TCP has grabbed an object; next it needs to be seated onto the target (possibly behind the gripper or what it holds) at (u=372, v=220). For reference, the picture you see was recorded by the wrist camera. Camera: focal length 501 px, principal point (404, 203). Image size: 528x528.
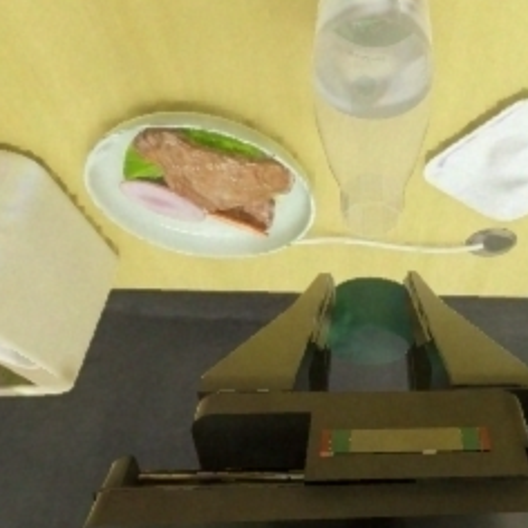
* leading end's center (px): (370, 300)
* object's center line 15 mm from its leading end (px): (369, 338)
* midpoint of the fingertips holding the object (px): (370, 289)
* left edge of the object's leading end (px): (326, 300)
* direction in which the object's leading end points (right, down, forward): [-0.02, -0.75, 0.66]
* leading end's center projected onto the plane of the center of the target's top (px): (371, 227)
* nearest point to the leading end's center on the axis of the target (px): (371, 293)
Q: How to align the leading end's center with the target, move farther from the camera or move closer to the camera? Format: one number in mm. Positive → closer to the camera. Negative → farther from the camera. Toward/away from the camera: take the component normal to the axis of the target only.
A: 5
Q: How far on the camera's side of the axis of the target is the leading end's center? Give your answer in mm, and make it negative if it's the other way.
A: -5
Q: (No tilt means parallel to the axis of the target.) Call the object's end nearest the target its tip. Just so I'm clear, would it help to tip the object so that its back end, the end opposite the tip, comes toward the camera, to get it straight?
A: No
